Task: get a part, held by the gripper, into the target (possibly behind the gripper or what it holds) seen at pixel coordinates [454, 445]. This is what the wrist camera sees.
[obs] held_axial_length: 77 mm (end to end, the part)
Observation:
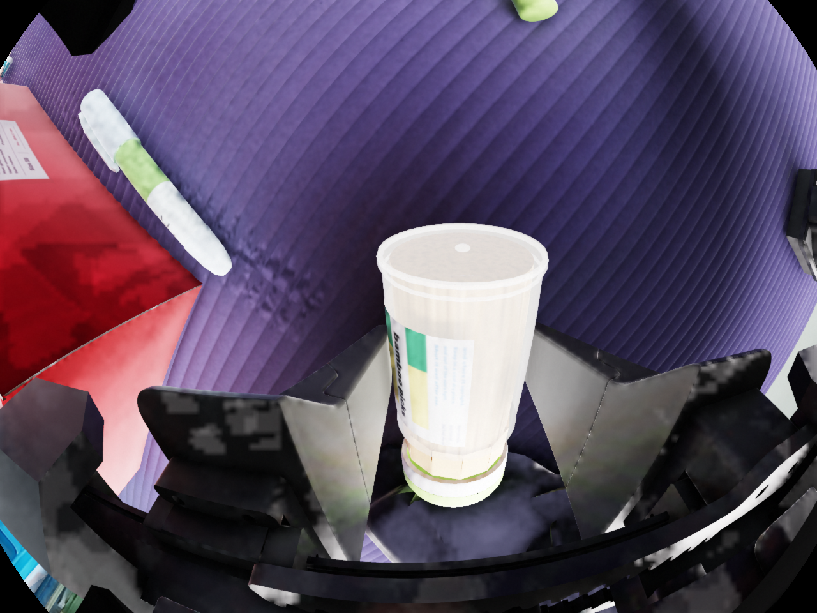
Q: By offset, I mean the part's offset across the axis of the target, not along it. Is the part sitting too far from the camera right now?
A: No
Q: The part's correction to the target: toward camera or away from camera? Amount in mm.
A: Away from camera, 5.3 mm.
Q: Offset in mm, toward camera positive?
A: 5.3 mm
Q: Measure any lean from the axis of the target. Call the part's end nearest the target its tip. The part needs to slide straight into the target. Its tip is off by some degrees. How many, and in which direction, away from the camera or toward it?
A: 11.6 degrees, away from the camera.
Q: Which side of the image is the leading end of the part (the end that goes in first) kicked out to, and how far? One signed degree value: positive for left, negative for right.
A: 1.5°
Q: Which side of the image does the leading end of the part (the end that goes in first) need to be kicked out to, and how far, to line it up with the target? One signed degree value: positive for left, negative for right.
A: -1.5°
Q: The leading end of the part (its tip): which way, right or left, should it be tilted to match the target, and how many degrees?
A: Right, 1.5°
